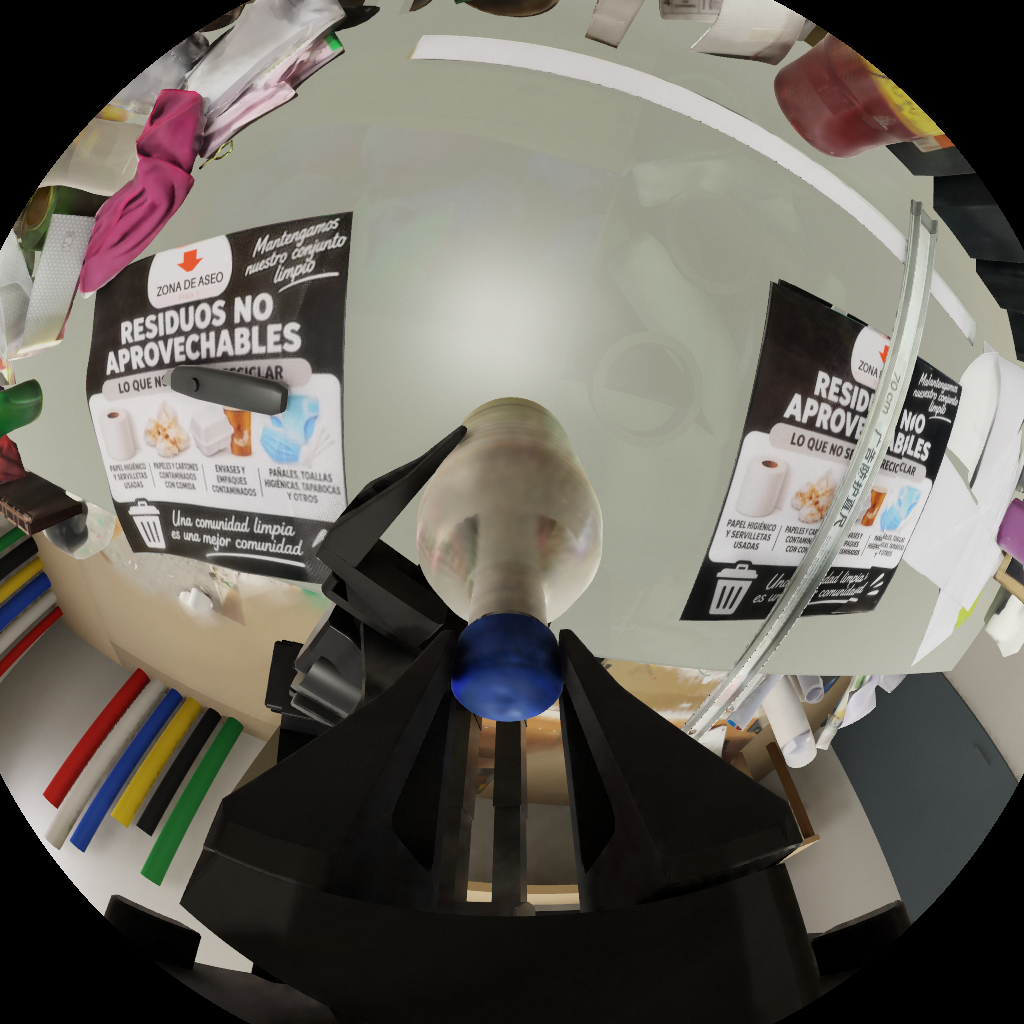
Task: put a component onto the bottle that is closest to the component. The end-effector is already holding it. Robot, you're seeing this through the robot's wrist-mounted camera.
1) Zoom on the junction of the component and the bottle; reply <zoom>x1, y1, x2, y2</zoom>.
<zoom>420, 560, 580, 720</zoom>
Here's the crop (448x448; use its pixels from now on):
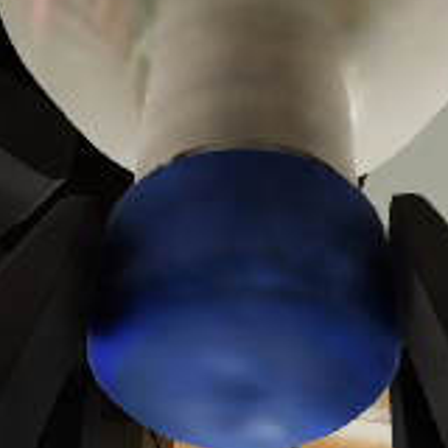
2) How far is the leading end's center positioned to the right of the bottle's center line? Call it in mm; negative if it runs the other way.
0.0
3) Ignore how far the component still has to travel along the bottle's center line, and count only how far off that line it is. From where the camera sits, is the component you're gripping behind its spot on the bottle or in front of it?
In front
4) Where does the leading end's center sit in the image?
(244, 256)
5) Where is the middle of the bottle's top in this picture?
(245, 227)
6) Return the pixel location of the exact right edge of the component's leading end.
(387, 256)
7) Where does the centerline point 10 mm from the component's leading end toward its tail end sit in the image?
(244, 331)
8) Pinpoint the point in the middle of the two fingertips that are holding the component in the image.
(243, 242)
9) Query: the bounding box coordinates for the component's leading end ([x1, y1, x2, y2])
[102, 148, 387, 347]
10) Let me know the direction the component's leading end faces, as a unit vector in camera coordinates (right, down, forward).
[-0.01, -0.42, 0.91]
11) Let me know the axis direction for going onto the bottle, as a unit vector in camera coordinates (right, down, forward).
[0.01, -0.44, 0.90]
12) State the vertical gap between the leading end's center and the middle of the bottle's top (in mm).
5.9
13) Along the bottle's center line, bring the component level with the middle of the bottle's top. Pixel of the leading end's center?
(245, 215)
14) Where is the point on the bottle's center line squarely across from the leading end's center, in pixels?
(244, 268)
